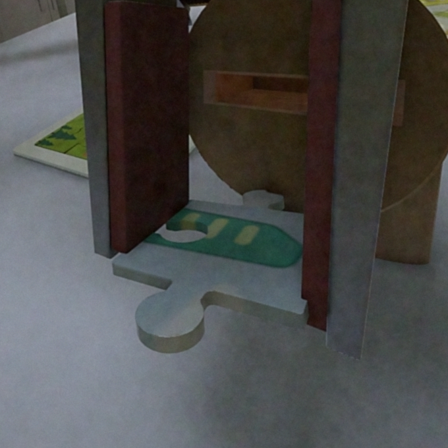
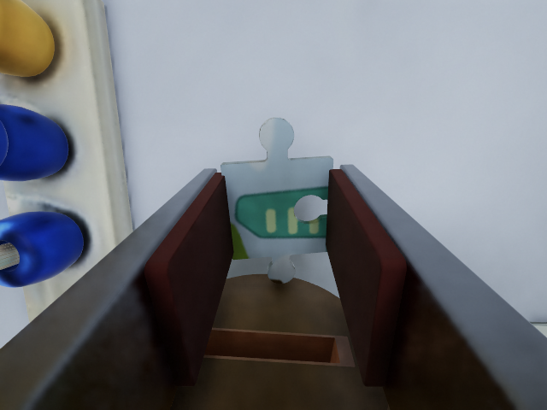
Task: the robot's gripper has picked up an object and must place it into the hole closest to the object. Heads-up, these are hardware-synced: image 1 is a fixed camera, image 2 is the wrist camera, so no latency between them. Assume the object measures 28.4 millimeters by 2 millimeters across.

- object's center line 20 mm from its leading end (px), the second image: [279, 225]
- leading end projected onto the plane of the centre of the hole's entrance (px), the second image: [281, 282]
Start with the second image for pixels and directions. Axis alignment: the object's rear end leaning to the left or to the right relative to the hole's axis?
left
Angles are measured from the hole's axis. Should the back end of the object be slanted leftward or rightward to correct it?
It should be slanted rightward.
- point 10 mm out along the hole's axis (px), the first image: [270, 101]
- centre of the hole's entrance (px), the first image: [287, 93]
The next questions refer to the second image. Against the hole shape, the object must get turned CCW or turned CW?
CW
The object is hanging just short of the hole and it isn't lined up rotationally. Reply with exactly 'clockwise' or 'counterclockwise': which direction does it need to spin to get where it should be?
clockwise
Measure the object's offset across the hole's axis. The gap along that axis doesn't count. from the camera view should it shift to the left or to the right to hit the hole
to the left
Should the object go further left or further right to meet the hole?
left
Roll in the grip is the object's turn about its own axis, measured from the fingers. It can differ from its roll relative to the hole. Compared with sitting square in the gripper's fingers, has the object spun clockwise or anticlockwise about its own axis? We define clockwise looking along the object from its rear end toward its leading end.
anticlockwise
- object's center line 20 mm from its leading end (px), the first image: [238, 232]
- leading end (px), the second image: [281, 281]
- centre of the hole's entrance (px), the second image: [266, 345]
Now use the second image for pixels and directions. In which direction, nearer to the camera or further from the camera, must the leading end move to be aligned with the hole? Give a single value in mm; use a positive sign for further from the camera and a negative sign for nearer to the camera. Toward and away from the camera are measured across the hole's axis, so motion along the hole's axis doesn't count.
-23.1
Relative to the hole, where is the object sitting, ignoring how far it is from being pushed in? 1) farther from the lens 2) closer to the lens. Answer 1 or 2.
1
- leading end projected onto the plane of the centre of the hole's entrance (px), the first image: [268, 194]
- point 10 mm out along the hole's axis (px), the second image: [267, 312]
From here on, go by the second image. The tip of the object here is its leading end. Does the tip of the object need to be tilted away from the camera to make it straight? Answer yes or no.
no
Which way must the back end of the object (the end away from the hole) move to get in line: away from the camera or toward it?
Away from the camera
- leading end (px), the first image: [268, 194]
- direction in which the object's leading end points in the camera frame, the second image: [0.04, 0.91, 0.42]
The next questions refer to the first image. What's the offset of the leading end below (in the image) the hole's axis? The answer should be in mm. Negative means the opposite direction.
23.1
